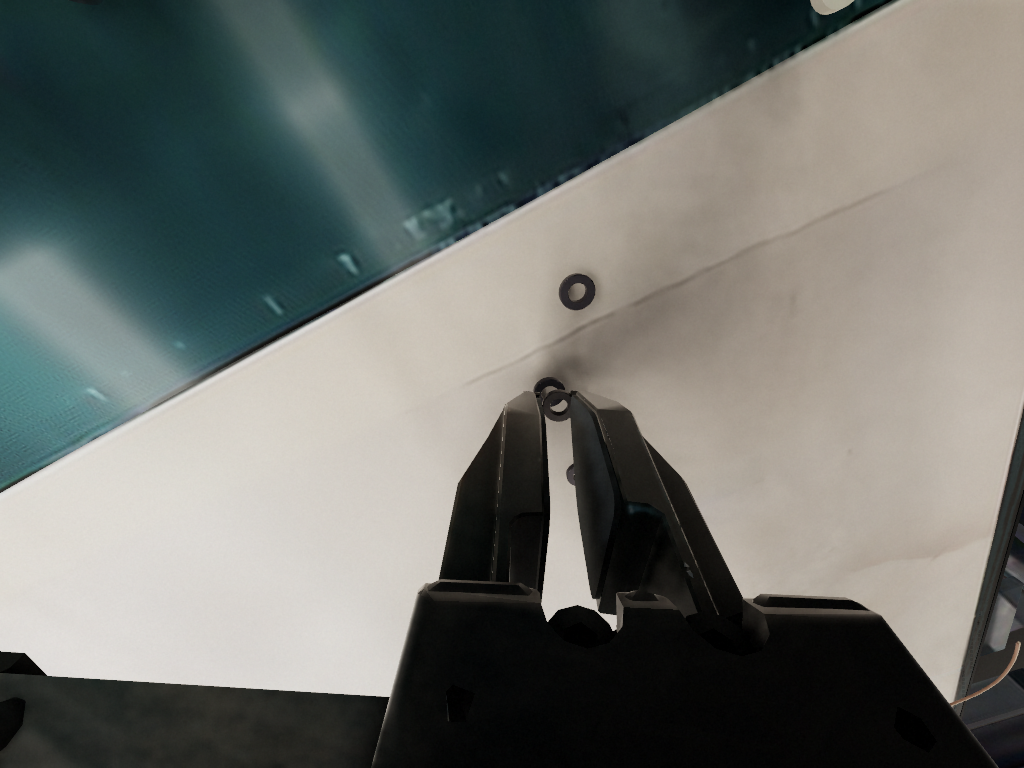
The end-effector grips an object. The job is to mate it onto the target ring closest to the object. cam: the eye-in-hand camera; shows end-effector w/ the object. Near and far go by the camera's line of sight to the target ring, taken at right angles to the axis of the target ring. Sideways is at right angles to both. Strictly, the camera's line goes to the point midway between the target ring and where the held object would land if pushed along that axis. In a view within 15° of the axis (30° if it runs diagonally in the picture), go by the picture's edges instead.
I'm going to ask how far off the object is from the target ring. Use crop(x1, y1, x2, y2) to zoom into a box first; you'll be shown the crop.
crop(510, 340, 610, 440)
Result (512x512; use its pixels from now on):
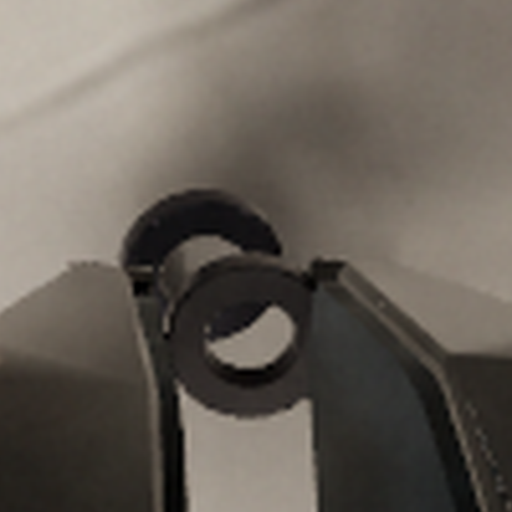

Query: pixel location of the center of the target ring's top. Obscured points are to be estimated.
[203, 276]

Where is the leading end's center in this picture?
[248, 328]

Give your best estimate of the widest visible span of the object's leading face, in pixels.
169 px

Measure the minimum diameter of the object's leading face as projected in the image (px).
152 px

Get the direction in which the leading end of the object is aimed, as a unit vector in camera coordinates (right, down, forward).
[0.04, -0.37, 0.93]

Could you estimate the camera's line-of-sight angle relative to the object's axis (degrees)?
25°

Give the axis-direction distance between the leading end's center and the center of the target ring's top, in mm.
3.6 mm

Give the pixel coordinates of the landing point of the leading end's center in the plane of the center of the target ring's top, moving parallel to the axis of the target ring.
[235, 296]

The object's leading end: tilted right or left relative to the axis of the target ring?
right

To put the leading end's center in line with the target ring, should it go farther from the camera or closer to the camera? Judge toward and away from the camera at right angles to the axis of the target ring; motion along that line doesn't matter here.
closer

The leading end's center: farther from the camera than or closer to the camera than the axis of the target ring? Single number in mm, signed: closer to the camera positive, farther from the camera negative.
-2.1
